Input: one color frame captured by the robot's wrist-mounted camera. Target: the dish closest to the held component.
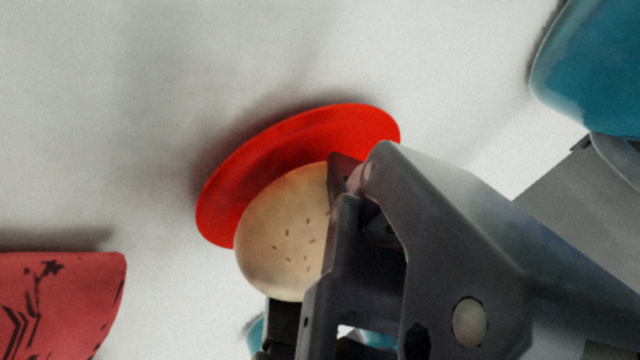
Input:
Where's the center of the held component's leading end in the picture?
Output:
[311, 224]

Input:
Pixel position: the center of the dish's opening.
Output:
[303, 191]

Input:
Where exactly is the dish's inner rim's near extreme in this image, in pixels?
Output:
[276, 139]

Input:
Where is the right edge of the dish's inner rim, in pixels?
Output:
[385, 146]

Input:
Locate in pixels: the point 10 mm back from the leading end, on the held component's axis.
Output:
[320, 240]

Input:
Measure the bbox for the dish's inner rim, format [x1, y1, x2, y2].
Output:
[209, 121, 383, 244]

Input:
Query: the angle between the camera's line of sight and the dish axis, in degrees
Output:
62°

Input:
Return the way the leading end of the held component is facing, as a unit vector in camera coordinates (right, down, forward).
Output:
[-0.37, -0.57, 0.73]

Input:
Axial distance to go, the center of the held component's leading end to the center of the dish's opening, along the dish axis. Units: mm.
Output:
16.4 mm

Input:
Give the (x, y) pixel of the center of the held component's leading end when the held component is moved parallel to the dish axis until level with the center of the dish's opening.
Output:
[295, 194]

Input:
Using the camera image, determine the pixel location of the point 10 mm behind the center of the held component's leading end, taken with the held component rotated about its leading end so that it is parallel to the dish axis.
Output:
[321, 243]

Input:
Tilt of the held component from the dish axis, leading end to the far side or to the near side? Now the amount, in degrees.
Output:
Far side, 18°

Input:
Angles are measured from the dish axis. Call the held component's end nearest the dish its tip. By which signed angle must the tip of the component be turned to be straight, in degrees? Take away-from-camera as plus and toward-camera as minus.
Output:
-18°
